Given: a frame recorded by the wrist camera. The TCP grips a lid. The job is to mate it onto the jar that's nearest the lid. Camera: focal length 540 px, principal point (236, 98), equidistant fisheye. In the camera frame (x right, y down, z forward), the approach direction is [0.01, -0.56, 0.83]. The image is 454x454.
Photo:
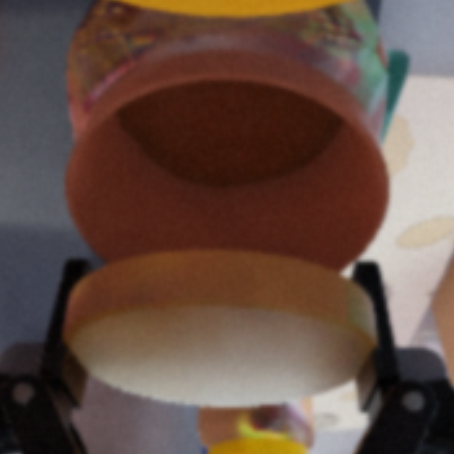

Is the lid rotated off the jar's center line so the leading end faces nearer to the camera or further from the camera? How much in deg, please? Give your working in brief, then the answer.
If it were straight, the lid would be seen about 59° from end-on
It's seen about 67° from end-on
Its back end leans 67 - 59 = 8° further from the camera, so its leading end points nearer to the camera
Final answer: Nearer, 8°
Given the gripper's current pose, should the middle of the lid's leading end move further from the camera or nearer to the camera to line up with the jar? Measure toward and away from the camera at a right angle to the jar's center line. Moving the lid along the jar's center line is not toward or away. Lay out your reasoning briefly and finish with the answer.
Leading end at (220, 327), jar at (226, 213)
Gap along the axis ≈ 9.2 mm
Pushed straight on, it lands at (221, 298)
Its miss has a component of 85.3 px further from the camera
Scale that way ≈ 2.48 px/mm
Offset = 85.3 / 2.48 = 34.4 mm
Final answer: Nearer
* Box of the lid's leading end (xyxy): [69, 250, 373, 373]
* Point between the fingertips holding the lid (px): (222, 259)
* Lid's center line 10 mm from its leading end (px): (219, 362)
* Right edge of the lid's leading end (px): (369, 326)
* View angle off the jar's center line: 47°
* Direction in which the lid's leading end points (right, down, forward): [0.01, -0.67, 0.74]
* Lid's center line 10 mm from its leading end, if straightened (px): (219, 360)
